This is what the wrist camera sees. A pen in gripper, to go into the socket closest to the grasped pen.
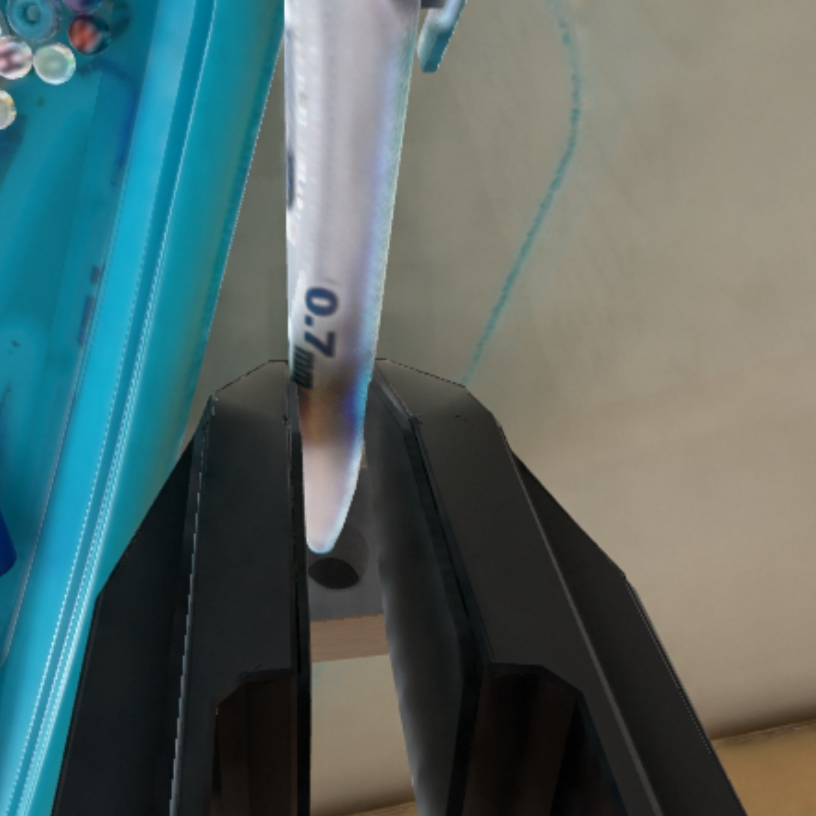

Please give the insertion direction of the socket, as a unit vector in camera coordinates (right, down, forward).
[0.04, 0.56, 0.83]

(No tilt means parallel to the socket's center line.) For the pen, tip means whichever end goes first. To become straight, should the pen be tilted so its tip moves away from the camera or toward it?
It should be tilted so its tip moves away from the camera.

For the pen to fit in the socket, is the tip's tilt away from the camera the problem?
No

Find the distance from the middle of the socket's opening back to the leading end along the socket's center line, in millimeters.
3.9 mm

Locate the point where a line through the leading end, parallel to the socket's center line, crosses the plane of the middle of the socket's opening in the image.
[320, 552]

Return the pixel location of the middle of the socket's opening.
[335, 554]

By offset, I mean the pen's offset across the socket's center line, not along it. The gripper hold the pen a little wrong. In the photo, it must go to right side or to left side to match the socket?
Right side

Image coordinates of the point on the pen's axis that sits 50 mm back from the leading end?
[337, 298]

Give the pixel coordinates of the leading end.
[320, 544]

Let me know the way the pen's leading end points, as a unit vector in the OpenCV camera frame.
[0.01, 0.74, 0.68]

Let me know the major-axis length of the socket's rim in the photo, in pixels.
69 px

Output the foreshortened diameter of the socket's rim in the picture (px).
66 px
